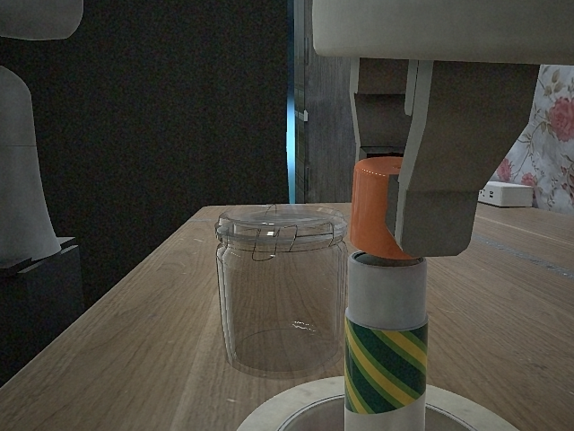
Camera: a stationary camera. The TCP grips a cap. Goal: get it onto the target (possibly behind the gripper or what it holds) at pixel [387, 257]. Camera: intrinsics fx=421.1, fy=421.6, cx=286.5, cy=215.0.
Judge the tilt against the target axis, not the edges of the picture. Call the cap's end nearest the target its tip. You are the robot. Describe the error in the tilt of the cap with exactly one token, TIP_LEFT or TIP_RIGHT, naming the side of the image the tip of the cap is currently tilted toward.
TIP_LEFT
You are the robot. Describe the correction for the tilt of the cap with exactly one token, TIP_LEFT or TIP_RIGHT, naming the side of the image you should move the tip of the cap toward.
TIP_RIGHT
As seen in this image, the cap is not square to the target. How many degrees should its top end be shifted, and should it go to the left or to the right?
4 degrees, to the left
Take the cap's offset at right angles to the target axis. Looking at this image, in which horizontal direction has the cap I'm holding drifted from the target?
To the right.
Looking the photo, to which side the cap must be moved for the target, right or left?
Left
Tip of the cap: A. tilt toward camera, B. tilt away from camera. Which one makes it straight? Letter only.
A
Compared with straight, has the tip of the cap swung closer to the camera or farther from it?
farther
